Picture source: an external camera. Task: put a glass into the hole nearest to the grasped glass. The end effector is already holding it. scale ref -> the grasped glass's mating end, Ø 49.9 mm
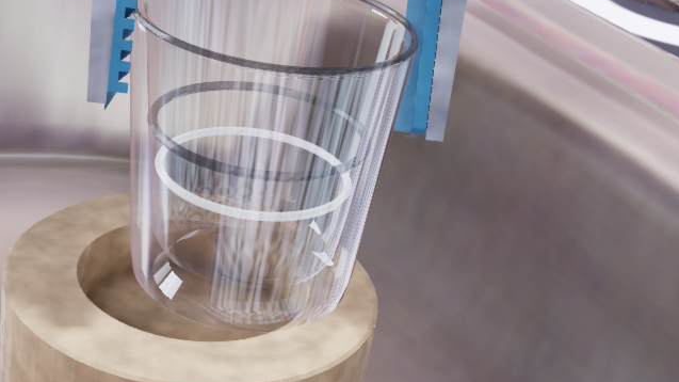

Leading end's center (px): [239, 276]
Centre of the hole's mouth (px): [194, 275]
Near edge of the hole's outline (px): [183, 340]
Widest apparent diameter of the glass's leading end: 213 px
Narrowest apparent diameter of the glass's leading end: 109 px
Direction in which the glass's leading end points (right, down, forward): [-0.14, 0.88, 0.45]
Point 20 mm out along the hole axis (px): [204, 195]
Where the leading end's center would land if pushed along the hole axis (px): [238, 281]

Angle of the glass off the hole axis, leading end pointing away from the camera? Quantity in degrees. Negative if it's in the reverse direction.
+0.4
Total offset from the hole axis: 10 mm
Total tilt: 0.4 degrees
